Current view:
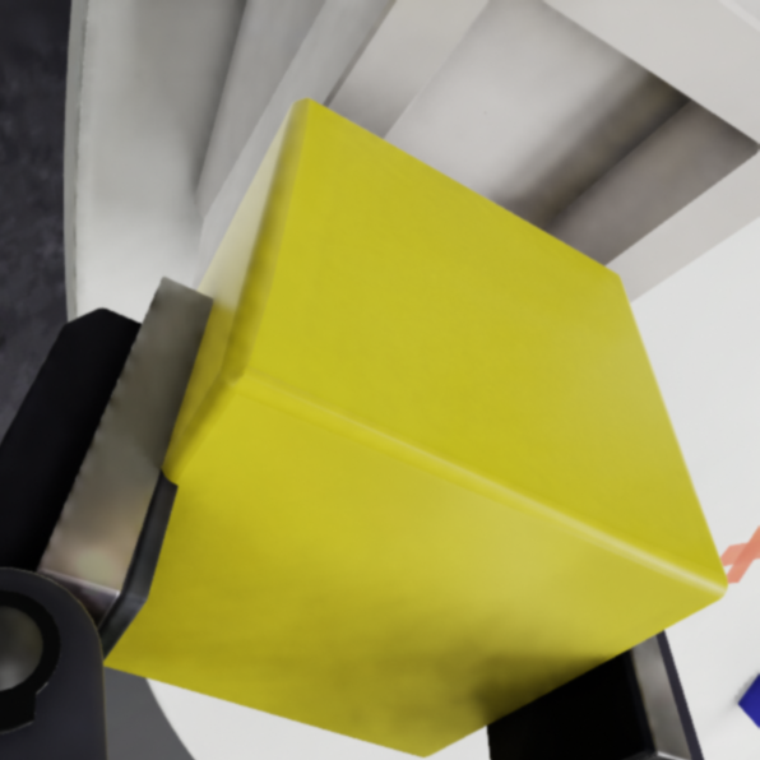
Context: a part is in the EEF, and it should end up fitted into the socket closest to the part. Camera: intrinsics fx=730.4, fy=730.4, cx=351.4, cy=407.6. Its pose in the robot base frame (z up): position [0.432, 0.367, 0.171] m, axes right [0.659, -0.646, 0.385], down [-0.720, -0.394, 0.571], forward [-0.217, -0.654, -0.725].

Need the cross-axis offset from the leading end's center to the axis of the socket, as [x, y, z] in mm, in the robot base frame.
[15.9, -15.3, 10.2]
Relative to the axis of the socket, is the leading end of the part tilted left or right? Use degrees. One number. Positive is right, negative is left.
-2
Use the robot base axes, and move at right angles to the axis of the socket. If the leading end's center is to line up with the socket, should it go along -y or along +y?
-y
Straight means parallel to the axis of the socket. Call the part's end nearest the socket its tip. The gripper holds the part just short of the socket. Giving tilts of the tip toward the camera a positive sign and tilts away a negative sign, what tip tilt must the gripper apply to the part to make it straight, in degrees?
+15°
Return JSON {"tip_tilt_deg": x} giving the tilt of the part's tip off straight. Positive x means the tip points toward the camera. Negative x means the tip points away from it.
{"tip_tilt_deg": -15}
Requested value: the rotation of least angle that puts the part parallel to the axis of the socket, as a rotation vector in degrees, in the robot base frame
[10, -9, 7]
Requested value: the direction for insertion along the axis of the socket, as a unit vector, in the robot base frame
[0.54, 0.00, -0.84]
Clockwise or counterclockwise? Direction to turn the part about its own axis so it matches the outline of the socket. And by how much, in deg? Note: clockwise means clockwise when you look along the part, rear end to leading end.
Clockwise, 1°
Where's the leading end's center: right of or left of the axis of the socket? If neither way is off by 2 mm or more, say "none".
Left
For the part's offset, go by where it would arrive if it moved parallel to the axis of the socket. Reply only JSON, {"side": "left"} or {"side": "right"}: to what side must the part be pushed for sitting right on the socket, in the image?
{"side": "right"}
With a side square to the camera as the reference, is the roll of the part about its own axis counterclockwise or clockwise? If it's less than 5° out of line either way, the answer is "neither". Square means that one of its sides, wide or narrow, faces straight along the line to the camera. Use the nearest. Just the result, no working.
Clockwise
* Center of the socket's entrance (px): (524, 189)
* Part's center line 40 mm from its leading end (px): (365, 555)
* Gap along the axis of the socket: 27.4 mm
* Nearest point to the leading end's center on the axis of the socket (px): (540, 325)
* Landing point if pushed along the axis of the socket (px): (376, 189)
